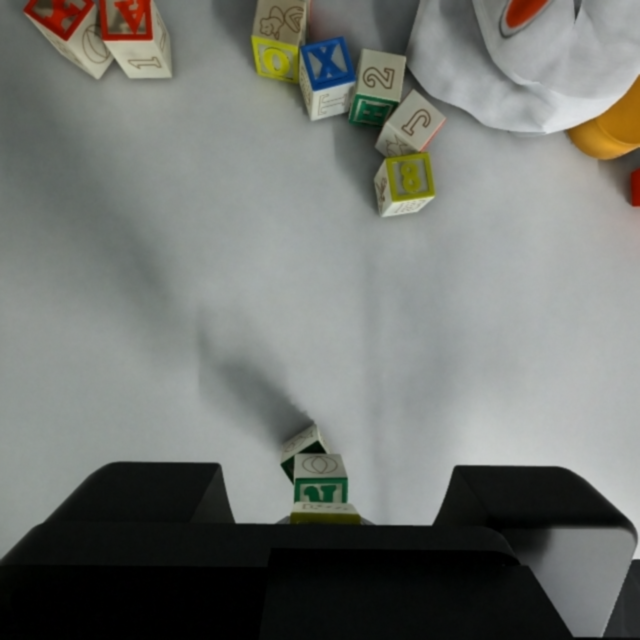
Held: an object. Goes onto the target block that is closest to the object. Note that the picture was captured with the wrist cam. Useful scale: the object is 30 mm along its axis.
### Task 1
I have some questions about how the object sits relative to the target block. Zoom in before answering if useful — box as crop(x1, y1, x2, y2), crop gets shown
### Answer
crop(250, 450, 410, 610)
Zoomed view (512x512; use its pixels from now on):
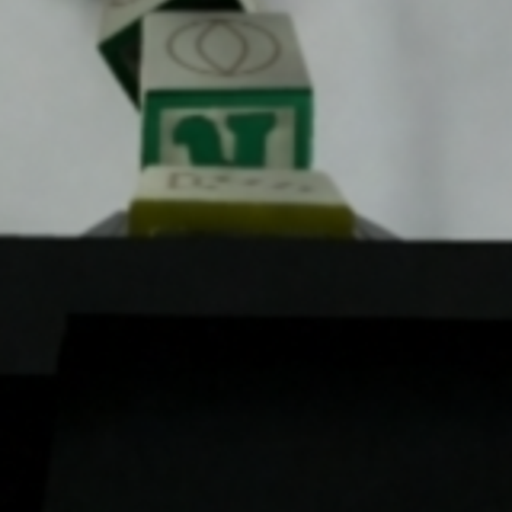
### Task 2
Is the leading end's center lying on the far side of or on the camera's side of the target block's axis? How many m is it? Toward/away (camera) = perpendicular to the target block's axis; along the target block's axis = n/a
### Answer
far side, 0.0041 m
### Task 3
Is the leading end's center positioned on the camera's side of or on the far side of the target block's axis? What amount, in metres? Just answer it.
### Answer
far side, 0.0041 m
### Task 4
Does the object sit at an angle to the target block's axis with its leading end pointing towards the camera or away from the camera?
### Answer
away
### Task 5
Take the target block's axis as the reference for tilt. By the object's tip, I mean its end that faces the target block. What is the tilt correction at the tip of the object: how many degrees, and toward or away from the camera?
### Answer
25° toward the camera
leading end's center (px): x=234, y=280
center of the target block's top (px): x=227, y=175
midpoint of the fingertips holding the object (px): x=228, y=240
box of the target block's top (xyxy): [136, 88, 317, 263]
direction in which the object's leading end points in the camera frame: [-0.01, 0.40, 0.91]
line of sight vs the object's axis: 12°
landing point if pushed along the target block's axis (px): x=225, y=199
